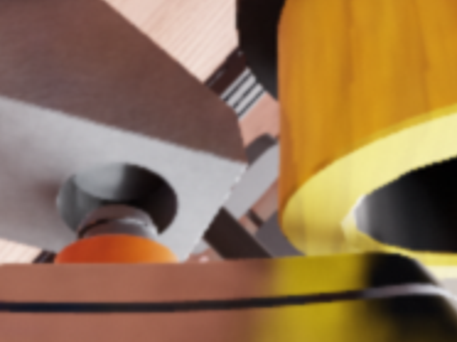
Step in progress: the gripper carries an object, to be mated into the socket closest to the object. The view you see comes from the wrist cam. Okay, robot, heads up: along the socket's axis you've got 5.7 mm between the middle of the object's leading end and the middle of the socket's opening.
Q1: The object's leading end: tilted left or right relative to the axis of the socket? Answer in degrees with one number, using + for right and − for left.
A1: -1
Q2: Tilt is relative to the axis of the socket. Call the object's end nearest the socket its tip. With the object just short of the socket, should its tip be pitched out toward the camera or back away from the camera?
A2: Back away from the camera
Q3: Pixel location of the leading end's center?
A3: (117, 223)
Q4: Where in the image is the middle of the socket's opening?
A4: (117, 207)
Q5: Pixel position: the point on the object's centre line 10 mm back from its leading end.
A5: (117, 255)
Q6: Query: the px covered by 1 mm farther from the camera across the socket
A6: 2.5
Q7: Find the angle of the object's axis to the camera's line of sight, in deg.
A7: 57
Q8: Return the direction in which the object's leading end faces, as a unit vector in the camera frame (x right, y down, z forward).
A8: [-0.01, -0.74, 0.67]
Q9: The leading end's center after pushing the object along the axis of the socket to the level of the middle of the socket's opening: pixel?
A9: (118, 207)
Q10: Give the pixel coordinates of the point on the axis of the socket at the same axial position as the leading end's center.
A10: (117, 222)
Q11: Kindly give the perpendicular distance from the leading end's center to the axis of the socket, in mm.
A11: 0.1
